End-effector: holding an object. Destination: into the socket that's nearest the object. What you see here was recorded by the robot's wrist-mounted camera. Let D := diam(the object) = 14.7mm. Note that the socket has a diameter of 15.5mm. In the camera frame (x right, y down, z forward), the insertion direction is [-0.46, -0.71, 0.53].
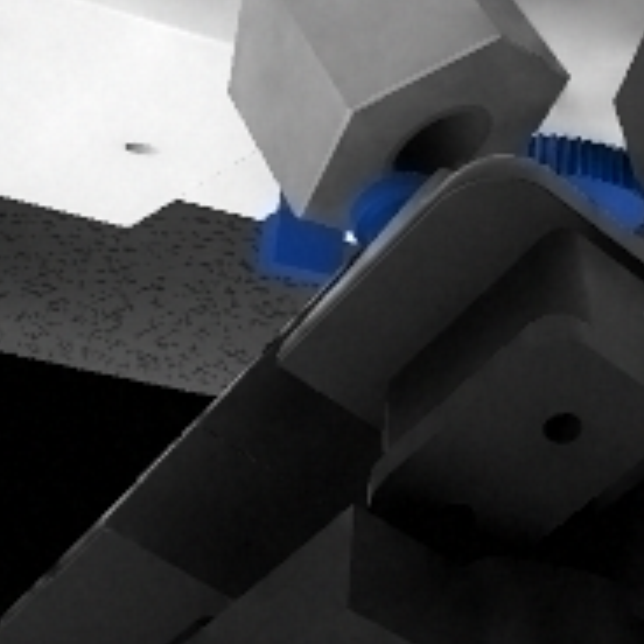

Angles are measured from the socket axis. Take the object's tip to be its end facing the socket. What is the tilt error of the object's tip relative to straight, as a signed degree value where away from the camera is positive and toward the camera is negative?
+15.4°
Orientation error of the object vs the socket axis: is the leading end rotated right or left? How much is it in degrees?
right, 6.7°
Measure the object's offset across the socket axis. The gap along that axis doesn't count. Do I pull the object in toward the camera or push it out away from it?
Push it out away from the camera, 4.7 mm.
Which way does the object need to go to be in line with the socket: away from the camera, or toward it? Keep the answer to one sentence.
It needs to go away from the camera.
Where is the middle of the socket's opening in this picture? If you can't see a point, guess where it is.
(438, 147)
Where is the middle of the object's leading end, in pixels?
(396, 207)
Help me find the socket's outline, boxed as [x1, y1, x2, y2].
[392, 112, 482, 181]
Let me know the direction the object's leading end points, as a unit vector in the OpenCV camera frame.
[-0.27, -0.63, 0.73]
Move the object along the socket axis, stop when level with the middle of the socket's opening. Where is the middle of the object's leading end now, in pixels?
(374, 170)
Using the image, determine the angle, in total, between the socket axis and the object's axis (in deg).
16.7°
